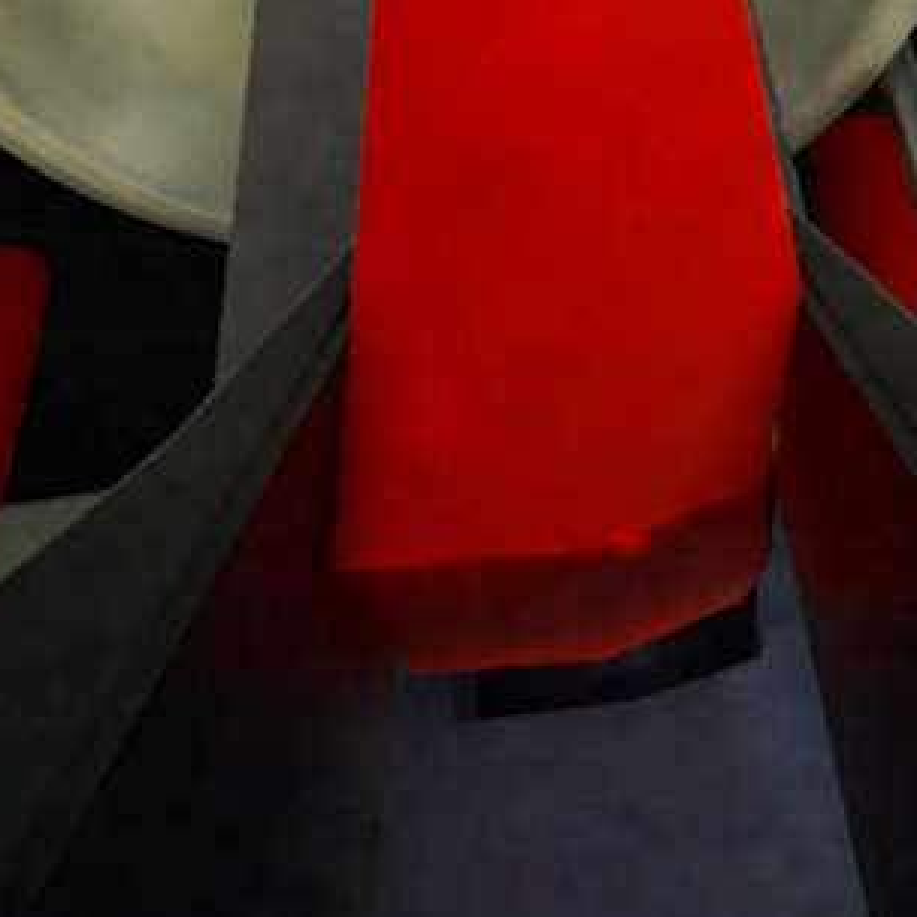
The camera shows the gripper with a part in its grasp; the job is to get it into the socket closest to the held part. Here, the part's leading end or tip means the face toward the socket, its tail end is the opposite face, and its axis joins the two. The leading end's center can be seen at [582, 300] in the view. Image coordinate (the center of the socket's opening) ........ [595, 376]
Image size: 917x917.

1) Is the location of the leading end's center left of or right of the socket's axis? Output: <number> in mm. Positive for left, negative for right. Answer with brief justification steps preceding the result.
Leading end at [582, 300], socket at [595, 376]
Gap along the axis ≈ 22.0 mm
Pushed straight in, it lands at [594, 393]
Its miss has a component of 3.0 px left
Scale that way ≈ 9.45 px/mm
Offset = 3.0 / 9.45 = 0.3 mm
Answer: 0.3
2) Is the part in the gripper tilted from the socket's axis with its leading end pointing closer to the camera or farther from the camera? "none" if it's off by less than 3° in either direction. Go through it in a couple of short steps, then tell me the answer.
Leading end at [582, 300]
20 mm back along its center line: [570, 183]
If it were straight, that would be at [567, 184]
The difference has a component of 0.9 px farther from the camera
At about 11.07 px/mm, that's 0.9 / 11.07 = 0.1 mm
Its tail end leans asin(0.1 / 20) = 0° that way
Answer: none
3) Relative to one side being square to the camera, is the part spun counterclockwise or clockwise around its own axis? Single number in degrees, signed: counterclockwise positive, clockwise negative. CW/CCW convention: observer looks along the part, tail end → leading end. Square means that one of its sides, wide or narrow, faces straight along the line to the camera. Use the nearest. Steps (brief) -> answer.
Across its leading end, its midline runs from [422, 312] to [741, 288]
Square to the camera, that would run from [422, 318] to [740, 283]
So it's rolled about 2° clockwise
Answer: -2
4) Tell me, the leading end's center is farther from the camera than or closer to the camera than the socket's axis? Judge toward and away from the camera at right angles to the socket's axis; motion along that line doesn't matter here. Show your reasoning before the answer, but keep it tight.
Leading end at [582, 300], socket at [595, 376]
Gap along the axis ≈ 22.0 mm
Pushed straight in, it lands at [594, 393]
Its miss has a component of 17.0 px closer to the camera
Scale that way ≈ 9.11 px/mm
Offset = 17.0 / 9.11 = 1.9 mm
Answer: closer
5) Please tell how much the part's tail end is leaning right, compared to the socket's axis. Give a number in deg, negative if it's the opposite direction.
1
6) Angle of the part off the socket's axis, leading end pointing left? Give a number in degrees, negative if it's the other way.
1
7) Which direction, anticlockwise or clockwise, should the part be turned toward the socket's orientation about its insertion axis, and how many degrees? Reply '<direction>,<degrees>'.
anticlockwise,2
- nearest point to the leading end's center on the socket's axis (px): [583, 281]
